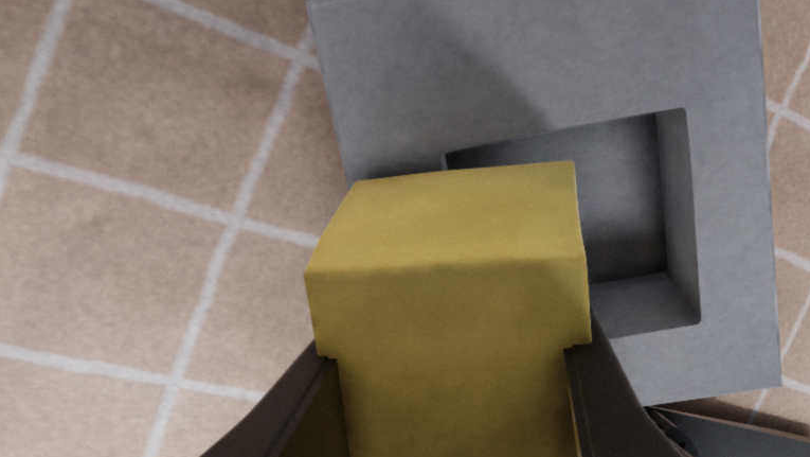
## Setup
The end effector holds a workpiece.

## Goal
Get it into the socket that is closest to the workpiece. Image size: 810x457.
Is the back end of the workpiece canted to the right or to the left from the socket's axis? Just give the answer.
left
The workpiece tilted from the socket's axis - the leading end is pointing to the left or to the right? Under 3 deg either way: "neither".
right
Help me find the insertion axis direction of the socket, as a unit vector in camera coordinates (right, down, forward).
[0.04, -0.31, 0.95]
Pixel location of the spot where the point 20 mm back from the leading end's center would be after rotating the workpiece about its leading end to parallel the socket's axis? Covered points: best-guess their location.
(478, 334)
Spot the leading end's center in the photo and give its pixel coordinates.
(471, 271)
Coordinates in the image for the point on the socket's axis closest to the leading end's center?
(581, 252)
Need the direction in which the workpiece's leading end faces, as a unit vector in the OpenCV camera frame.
[0.13, -0.30, 0.95]
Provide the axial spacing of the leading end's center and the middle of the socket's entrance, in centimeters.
0.47 cm
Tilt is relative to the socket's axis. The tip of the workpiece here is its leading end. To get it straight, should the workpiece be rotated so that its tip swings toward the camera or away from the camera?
Toward the camera
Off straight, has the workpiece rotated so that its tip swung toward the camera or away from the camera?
Away from the camera
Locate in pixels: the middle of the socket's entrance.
(576, 240)
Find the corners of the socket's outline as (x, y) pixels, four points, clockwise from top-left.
(438, 150), (686, 106), (705, 326), (478, 360)
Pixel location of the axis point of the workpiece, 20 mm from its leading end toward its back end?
(465, 332)
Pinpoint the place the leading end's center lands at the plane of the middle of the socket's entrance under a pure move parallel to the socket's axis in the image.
(470, 258)
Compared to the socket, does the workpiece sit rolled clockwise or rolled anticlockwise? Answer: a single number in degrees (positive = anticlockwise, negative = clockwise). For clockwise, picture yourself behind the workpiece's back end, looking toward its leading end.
-4
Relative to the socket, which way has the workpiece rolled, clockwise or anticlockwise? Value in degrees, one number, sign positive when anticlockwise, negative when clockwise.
-4
